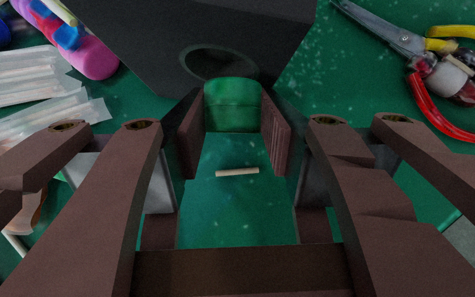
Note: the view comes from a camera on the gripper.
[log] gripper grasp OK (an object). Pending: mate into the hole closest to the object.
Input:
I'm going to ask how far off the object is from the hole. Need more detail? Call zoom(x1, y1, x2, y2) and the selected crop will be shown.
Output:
zoom(140, 0, 300, 160)
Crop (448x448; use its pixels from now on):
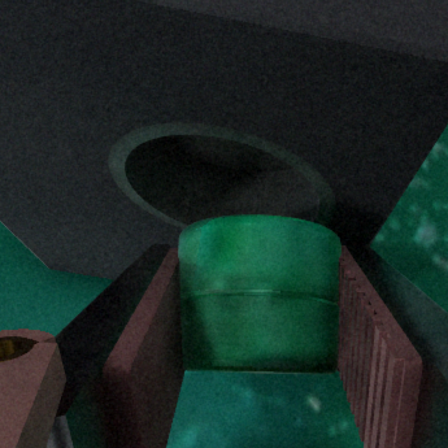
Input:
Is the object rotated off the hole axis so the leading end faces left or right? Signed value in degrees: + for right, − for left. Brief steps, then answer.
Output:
Leading end at [260, 237]
20 mm back along its center line: [258, 339]
If it were straight, that would be at [244, 336]
The difference has a component of 14.5 px right
At about 5.1 px/mm, that's 14.5 / 5.1 = 2.8 mm
Its tail end leans asin(2.8 / 20) = 8° that way, so its leading end points left
So: -8
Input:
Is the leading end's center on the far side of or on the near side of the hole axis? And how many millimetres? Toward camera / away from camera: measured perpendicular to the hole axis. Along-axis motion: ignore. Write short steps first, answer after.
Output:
Leading end at [260, 237], hole at [223, 195]
Gap along the axis ≈ 6.3 mm
Pushed straight in, it lands at [265, 207]
Its miss has a component of 2.8 px to the far side
Scale that way ≈ 2.45 px/mm
Offset = 2.8 / 2.45 = 1.1 mm
So: far side, 1.1 mm
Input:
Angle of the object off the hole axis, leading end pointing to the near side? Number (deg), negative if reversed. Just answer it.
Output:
8
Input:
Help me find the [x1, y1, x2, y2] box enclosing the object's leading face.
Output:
[179, 211, 340, 255]
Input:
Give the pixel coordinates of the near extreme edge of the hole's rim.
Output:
[228, 138]
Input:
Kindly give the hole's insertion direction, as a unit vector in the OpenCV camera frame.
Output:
[0.15, -0.99, 0.08]
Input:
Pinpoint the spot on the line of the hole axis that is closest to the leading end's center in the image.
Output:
[218, 226]
